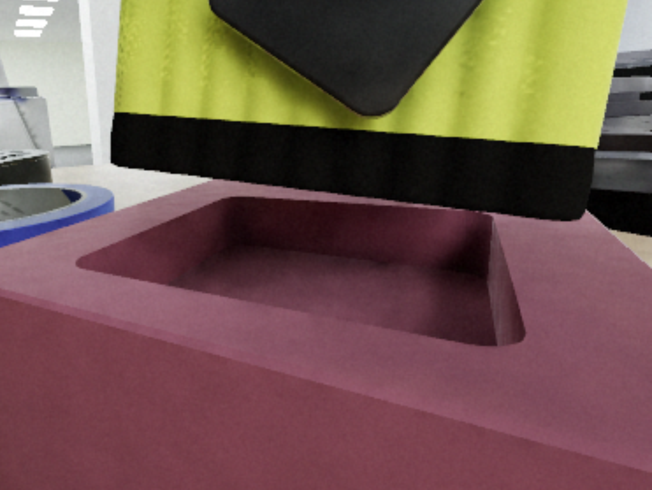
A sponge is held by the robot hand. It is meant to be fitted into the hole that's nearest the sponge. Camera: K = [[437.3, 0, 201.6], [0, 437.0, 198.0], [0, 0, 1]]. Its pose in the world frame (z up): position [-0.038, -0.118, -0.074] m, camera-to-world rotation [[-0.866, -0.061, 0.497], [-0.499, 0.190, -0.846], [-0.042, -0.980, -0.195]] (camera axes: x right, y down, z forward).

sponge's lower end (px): (323,178)
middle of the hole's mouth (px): (304,235)
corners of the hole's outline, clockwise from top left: (61,265), (230,195), (492,212), (534,357)
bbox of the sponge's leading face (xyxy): [95, 160, 602, 228]
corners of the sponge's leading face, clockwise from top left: (95,165), (222,160), (471,187), (602,228)
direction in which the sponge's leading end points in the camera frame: [-0.09, 0.99, 0.13]
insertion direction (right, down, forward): [0.04, 0.98, 0.20]
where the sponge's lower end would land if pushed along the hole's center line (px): (323,239)
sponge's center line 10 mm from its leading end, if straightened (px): (324,114)

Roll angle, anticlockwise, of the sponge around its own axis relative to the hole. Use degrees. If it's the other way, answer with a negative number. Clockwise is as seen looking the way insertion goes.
9.0

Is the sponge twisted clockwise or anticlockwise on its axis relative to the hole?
anticlockwise

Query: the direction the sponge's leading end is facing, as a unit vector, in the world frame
[0.08, 0.12, -0.99]

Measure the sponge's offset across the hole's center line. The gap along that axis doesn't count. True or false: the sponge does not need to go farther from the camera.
False

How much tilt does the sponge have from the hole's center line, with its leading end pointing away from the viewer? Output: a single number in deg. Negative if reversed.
-5.4

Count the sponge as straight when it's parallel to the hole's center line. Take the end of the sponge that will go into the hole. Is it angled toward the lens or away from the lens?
Toward the lens

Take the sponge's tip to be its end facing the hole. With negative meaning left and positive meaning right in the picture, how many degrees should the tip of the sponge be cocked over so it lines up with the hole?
6.5°

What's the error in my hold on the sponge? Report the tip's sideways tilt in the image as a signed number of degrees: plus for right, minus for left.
-6.5°

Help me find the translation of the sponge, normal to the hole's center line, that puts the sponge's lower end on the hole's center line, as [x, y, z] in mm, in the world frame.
[3.5, -1.5, 0.0]

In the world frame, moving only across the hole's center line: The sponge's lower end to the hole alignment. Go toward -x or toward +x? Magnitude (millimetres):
3 mm +x

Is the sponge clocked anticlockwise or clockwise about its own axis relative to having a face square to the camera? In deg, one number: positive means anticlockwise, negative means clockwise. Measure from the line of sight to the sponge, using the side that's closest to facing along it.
-4.9
